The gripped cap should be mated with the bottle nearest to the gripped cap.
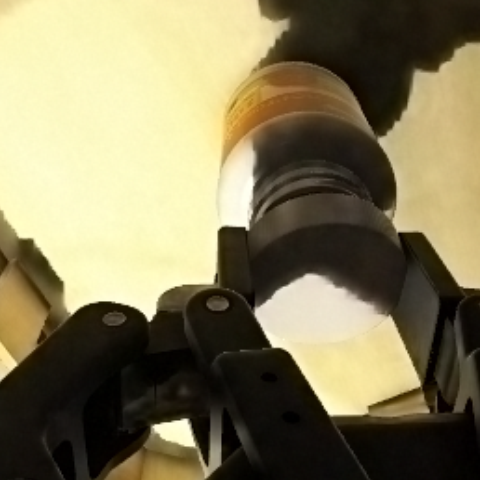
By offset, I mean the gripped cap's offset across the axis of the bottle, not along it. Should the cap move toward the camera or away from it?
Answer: away
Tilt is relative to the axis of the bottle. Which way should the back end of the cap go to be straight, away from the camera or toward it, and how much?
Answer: Toward the camera, 11 degrees.
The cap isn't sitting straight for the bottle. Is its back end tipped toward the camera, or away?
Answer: Away
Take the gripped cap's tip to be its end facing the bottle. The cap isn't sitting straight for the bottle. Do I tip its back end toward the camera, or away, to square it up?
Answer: Toward
